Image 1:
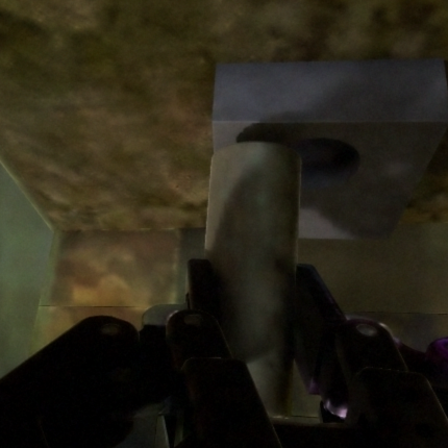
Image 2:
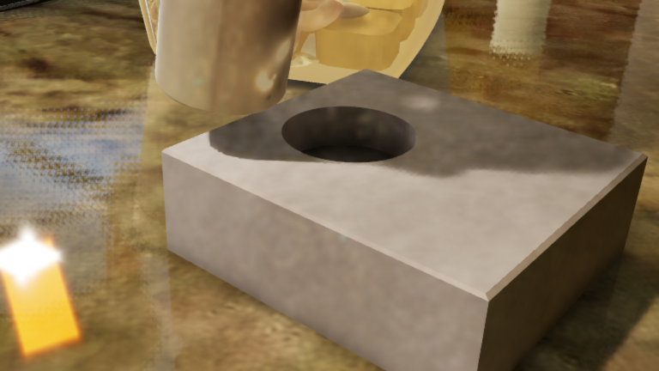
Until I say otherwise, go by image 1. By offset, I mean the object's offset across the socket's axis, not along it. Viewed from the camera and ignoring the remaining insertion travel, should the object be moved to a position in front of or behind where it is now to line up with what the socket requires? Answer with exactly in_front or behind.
behind
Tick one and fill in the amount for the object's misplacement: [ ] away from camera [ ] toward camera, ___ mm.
Toward camera, 21.1 mm
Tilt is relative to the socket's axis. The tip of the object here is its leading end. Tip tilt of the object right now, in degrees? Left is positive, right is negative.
-2°
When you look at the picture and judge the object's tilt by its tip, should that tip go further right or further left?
The tip should go further left.
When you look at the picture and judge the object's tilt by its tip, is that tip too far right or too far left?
The tip is too far right.
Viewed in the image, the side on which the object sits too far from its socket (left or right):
Left
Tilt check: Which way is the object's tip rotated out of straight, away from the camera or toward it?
The tip is rotated 12° toward the camera.
